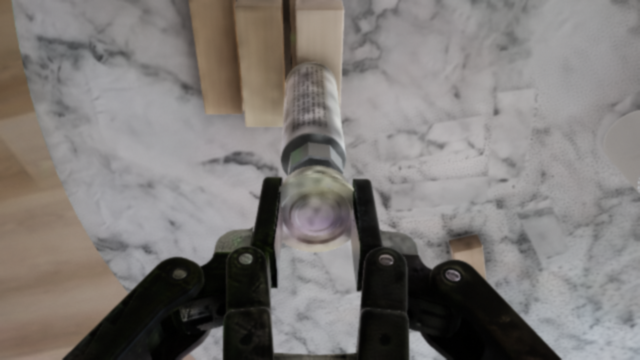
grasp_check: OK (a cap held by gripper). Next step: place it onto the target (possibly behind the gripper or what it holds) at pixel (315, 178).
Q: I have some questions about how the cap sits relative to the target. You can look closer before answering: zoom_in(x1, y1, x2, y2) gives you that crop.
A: zoom_in(260, 90, 410, 240)
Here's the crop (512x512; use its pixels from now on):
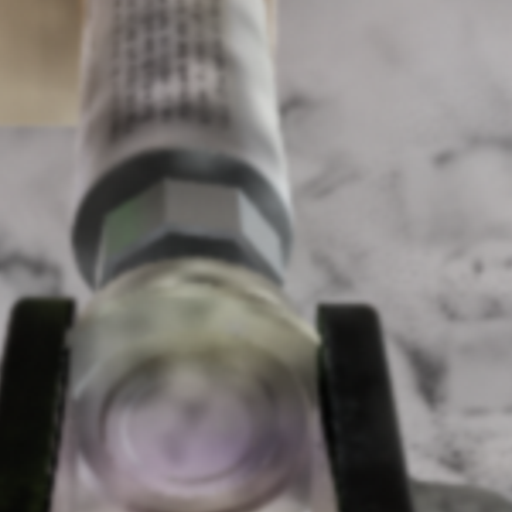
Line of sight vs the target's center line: 37°
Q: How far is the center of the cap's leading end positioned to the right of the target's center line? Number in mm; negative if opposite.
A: -0.1
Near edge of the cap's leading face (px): (186, 255)
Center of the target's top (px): (188, 300)
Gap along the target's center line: 15.1 mm
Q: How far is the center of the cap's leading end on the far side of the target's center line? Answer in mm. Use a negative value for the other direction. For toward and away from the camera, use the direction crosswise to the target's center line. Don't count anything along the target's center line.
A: -2.6
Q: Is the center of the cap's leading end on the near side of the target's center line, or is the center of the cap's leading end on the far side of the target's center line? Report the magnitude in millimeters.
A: Near side, 2.6 mm
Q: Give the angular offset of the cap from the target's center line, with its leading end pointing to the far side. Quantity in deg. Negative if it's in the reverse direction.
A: 4
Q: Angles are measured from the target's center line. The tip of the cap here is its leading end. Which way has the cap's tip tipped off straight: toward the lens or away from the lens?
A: Away from the lens, by 4°.
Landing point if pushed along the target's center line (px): (187, 283)
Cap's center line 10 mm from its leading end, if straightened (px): (192, 420)
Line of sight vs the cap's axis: 36°
